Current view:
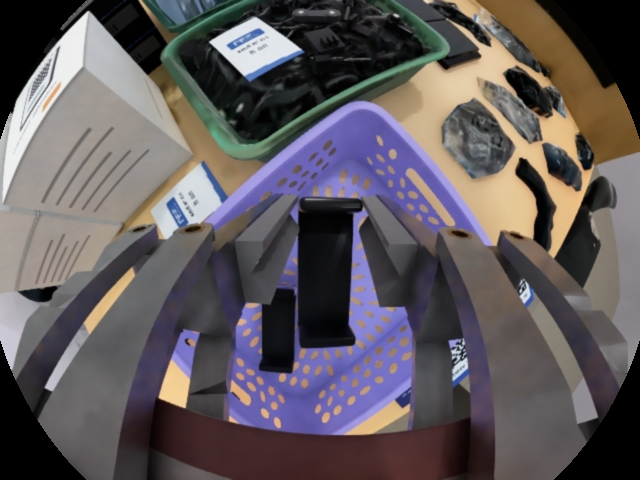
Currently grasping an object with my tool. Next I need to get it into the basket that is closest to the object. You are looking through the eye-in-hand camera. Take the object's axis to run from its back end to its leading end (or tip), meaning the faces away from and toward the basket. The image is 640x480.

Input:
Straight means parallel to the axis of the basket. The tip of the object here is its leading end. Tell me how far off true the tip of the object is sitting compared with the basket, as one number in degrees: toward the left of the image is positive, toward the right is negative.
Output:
5°

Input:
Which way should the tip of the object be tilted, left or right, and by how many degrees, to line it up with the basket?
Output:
Right, 5 degrees

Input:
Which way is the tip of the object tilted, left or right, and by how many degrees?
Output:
Left, 5 degrees

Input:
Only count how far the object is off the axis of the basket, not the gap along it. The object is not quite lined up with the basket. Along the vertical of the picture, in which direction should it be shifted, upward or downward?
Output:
Downward

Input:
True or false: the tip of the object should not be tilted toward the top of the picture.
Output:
True

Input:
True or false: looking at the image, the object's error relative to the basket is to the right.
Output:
False
